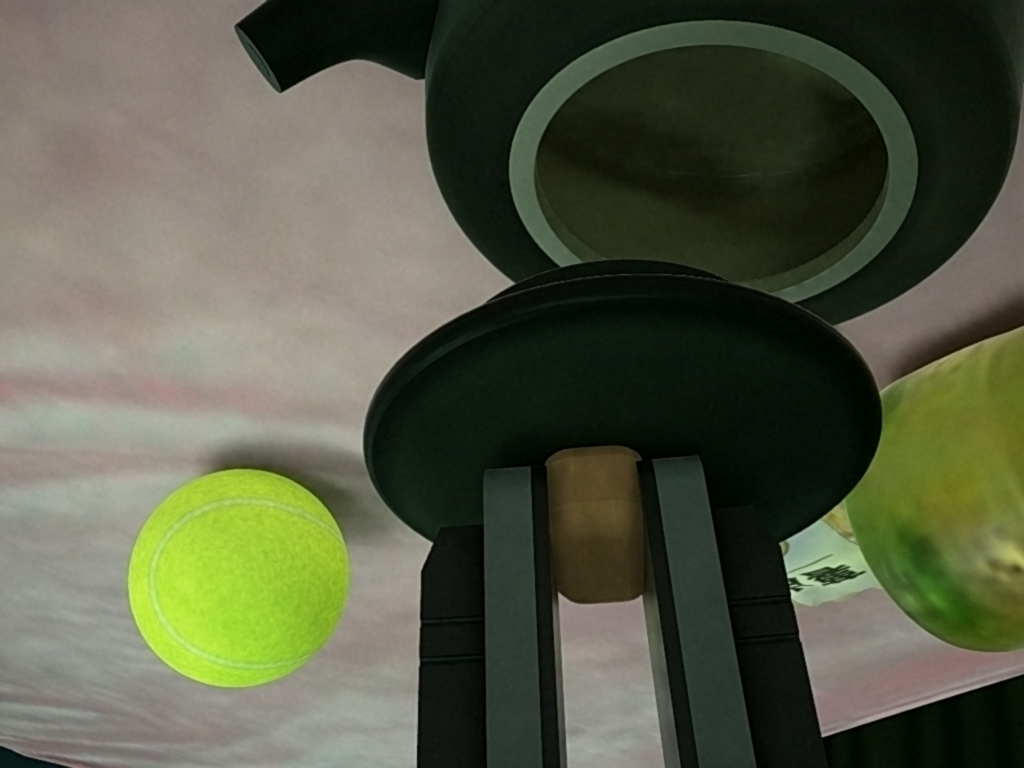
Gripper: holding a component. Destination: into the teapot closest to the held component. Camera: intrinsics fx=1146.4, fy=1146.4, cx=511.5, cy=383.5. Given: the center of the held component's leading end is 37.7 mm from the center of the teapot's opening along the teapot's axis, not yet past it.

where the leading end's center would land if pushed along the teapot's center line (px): x=634, y=162

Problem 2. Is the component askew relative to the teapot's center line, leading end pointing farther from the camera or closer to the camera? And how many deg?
farther, 1.3°

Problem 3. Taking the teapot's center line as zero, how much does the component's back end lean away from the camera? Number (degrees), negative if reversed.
-1.3
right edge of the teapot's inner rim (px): x=887, y=198

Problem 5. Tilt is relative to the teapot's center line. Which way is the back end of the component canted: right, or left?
It's canted right.

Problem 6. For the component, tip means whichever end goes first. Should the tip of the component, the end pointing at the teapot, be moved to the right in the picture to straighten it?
Yes
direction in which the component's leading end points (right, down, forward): [-0.01, -0.80, 0.60]
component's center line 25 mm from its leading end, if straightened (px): x=594, y=553
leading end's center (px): x=612, y=373
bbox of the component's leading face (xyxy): [444, 257, 784, 465]
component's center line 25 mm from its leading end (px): x=627, y=552

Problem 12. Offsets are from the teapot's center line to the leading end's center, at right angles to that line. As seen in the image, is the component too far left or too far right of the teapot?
Too far left

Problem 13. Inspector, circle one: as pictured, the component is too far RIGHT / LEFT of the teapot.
Left
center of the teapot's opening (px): x=706, y=188
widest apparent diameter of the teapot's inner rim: 356 px
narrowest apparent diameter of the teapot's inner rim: 254 px
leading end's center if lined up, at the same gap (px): x=696, y=401

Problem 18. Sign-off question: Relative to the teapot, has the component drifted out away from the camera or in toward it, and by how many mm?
In toward the camera, 4.5 mm

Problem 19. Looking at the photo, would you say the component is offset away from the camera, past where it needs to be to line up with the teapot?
No
